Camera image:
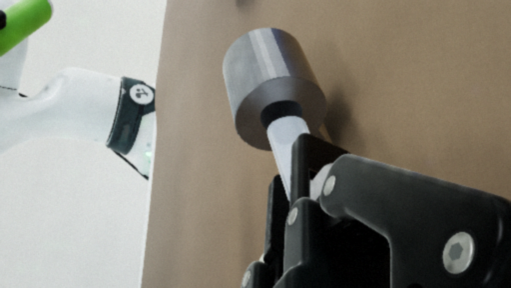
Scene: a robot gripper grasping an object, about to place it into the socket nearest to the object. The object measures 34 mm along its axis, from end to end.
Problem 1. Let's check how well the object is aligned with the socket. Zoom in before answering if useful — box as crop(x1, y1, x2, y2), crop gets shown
crop(240, 60, 340, 160)
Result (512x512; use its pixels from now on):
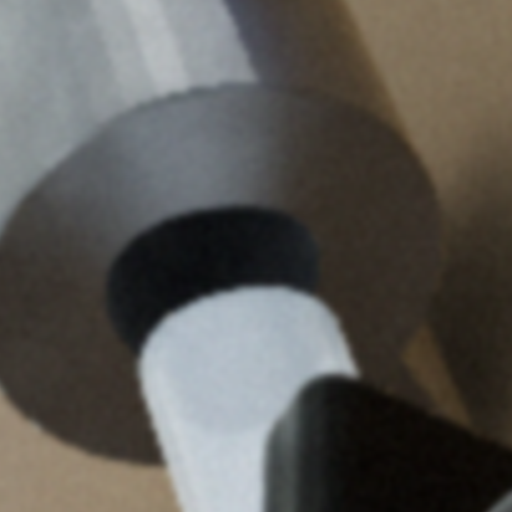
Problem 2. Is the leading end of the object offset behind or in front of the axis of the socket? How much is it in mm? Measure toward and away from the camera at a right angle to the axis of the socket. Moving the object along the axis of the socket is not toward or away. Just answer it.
In front, 3.1 mm
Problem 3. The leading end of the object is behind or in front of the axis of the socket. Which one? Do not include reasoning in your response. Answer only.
In front
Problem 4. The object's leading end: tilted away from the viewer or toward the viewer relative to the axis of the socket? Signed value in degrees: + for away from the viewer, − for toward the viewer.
1
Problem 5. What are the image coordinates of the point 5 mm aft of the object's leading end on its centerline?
[254, 407]
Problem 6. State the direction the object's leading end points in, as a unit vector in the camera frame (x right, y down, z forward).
[-0.17, -0.65, 0.74]
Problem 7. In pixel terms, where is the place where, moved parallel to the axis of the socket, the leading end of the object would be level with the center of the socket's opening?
[204, 263]
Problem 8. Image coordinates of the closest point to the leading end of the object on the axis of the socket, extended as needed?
[248, 393]
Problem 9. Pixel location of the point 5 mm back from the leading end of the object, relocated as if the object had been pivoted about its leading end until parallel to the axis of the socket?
[254, 408]
